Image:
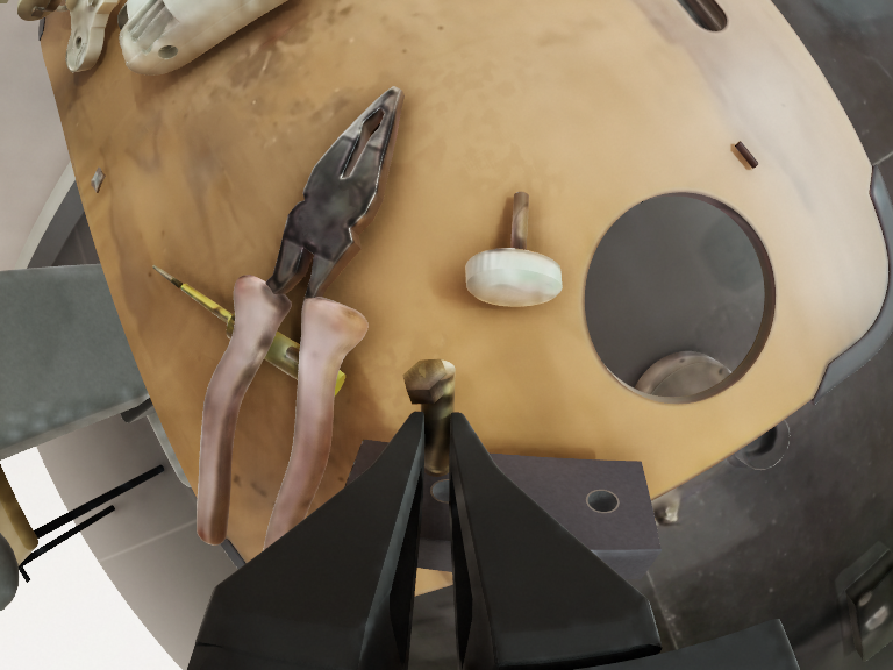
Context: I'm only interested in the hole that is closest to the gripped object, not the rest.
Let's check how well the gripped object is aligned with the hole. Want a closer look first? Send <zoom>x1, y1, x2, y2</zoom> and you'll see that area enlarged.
<zoom>350, 350, 530, 530</zoom>
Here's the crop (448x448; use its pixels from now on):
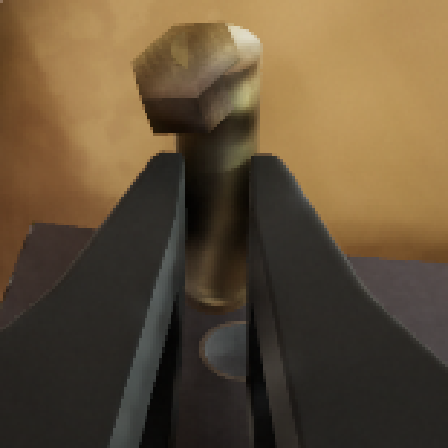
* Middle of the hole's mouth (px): (244, 349)
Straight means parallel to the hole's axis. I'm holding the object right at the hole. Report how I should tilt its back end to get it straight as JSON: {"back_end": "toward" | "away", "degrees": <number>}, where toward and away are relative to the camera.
{"back_end": "away", "degrees": 4}
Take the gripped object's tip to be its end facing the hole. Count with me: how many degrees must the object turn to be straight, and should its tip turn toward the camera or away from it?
4 degrees, toward the camera.
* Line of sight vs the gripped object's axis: 36 deg
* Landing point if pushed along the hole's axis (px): (216, 338)
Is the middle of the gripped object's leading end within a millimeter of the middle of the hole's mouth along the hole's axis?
No
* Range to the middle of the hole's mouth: 13.8 cm
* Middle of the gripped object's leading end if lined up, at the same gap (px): (244, 307)
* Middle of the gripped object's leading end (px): (215, 295)
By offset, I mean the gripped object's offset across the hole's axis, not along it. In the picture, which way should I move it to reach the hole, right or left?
right
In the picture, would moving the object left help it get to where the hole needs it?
No
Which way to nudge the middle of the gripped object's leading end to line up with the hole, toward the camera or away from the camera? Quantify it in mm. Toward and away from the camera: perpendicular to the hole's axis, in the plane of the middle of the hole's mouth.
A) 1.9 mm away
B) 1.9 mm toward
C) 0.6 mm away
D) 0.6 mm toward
B
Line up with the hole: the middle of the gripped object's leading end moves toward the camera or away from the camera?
Toward
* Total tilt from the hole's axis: 4 deg
